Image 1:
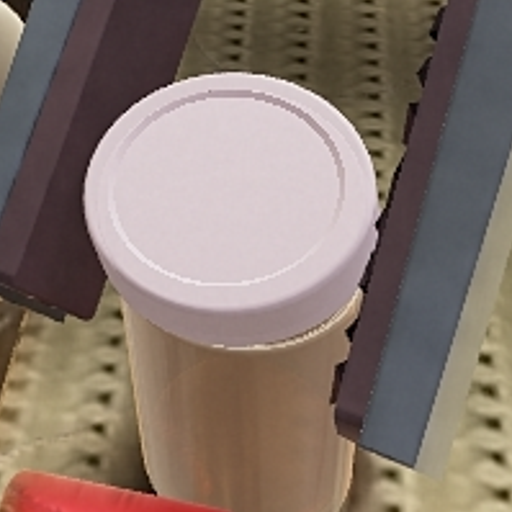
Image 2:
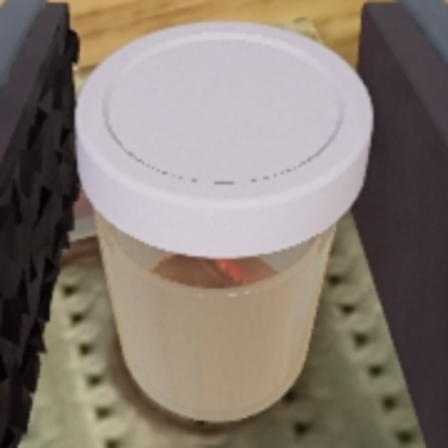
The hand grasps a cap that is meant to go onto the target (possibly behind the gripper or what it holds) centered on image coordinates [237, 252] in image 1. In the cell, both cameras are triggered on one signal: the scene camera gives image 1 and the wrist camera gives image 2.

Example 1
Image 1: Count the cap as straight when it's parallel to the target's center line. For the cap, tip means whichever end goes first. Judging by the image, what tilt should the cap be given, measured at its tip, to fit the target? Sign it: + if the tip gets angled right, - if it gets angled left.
-6°

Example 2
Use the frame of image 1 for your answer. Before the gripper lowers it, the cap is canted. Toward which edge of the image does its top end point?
Left

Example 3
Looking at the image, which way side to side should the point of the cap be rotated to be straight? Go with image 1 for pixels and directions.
Left

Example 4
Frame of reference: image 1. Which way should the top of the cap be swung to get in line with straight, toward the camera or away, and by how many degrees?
Away from the camera, 13°

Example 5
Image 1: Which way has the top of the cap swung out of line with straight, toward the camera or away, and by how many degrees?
Toward the camera, 13°
